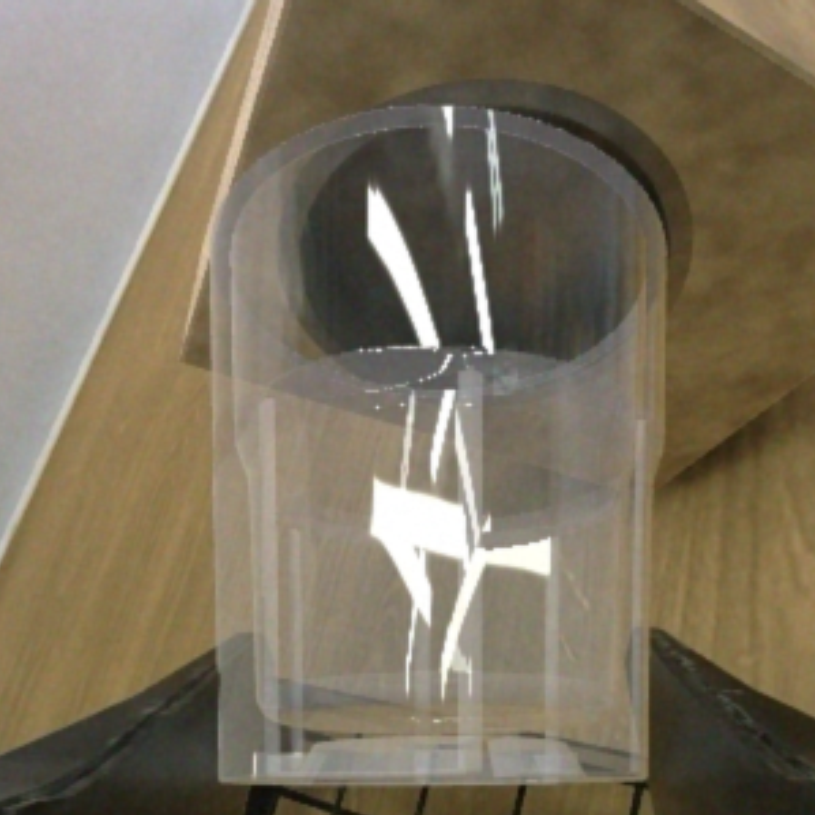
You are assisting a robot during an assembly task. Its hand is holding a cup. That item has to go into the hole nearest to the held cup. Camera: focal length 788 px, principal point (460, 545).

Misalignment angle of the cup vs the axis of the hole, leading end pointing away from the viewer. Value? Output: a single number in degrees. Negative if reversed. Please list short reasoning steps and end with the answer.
If it were straight, the cup would be seen about 44° from end-on
It's seen about 54° from end-on
Its back end leans 54 - 44 = 10° away from the viewer, so its leading end points toward the viewer
Answer: -10
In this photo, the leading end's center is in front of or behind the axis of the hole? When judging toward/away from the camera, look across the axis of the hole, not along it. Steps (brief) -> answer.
Leading end at (439, 289), hole at (484, 280)
Gap along the axis ≈ 28.7 mm
Pushed straight in, it lands at (439, 189)
Its miss has a component of 92.0 px toward the viewer
Scale that way ≈ 3.69 px/mm
Offset = 92.0 / 3.69 = 24.9 mm
Answer: in front
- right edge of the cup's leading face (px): (660, 285)
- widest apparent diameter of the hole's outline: 370 px
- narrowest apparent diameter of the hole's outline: 289 px
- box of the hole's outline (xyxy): [299, 106, 668, 395]
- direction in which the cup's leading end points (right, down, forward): [-0.01, -0.95, 0.31]
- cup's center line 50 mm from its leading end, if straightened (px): (440, 515)
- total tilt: 10°
